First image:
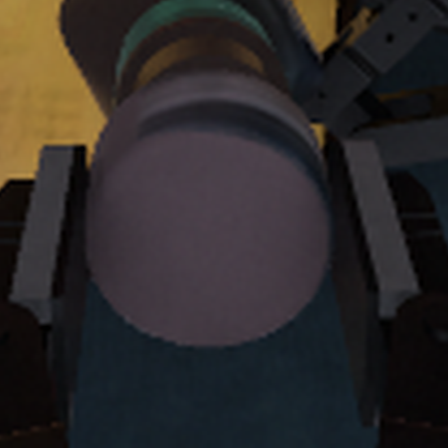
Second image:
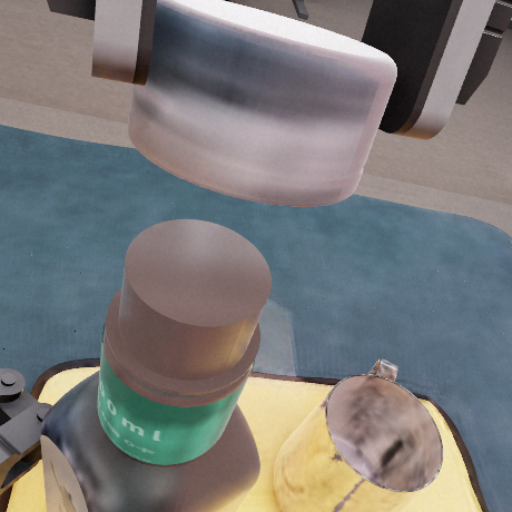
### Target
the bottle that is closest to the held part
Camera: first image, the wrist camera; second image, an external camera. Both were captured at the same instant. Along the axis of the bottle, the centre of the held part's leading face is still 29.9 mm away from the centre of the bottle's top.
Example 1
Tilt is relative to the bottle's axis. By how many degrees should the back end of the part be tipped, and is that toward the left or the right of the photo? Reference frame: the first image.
3°, toward the right.

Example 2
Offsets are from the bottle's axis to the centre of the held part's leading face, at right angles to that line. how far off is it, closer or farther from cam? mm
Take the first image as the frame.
closer, 2.1 mm

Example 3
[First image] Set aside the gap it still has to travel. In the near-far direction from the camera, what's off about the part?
It's too near the camera.

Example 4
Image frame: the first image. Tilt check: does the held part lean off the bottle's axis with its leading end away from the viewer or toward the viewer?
Toward

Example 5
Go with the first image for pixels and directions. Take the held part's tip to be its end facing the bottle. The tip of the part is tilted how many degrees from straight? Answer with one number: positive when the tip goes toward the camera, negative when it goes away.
+11°
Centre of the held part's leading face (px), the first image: [207, 174]
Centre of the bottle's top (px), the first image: [209, 135]
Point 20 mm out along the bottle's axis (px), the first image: [214, 167]
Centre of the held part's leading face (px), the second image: [244, 153]
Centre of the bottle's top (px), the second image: [200, 267]
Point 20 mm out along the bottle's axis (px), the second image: [221, 192]
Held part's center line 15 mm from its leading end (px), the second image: [267, 62]
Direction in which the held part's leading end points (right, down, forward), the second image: [-0.24, 0.82, 0.51]
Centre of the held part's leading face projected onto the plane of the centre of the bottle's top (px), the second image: [209, 274]
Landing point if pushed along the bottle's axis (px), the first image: [200, 125]

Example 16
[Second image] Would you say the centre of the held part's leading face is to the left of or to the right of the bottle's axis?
Right

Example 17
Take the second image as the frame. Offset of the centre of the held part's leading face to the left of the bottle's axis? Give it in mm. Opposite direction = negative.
-2.1
